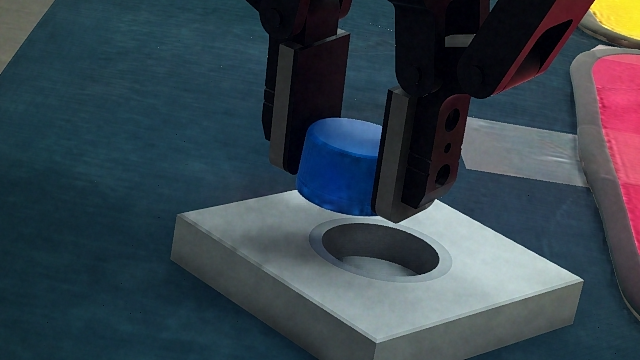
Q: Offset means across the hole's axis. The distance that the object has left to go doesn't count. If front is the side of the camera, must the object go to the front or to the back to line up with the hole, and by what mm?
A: To the front, 3.4 mm.
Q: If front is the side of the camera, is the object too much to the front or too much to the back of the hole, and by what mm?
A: Too much to the back, 3.4 mm.
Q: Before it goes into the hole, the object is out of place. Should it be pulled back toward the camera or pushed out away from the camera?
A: Pulled back
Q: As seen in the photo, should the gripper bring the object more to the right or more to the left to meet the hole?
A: It should bring it more to the right.
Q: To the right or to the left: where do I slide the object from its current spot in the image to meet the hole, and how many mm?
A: To the right, 11.4 mm
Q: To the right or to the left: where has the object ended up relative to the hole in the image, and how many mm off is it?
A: To the left, 11.4 mm
